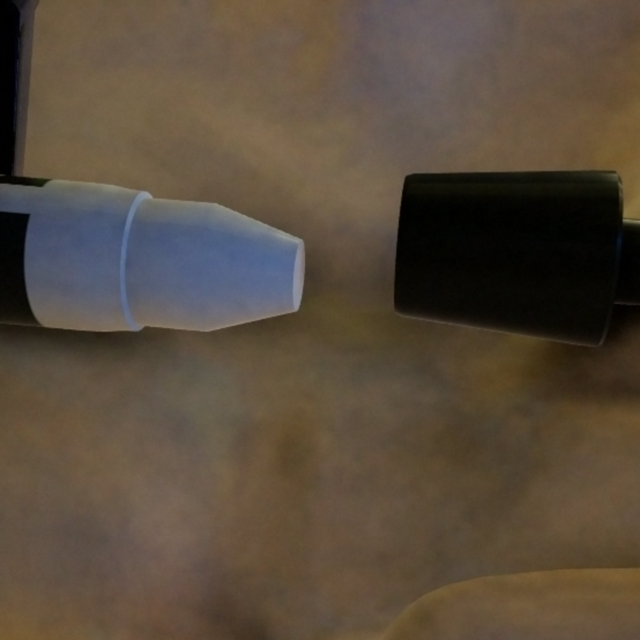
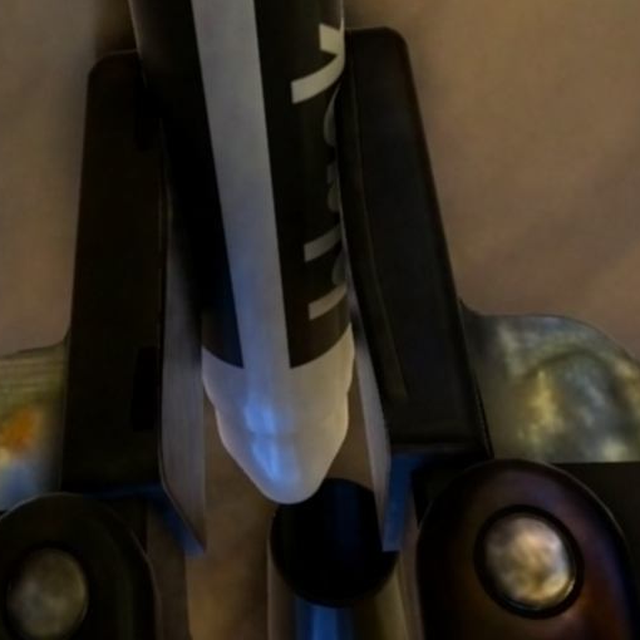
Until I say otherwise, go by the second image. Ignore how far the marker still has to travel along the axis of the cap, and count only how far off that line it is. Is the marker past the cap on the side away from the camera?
Yes
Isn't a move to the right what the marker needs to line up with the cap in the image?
Yes
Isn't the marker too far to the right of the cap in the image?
No
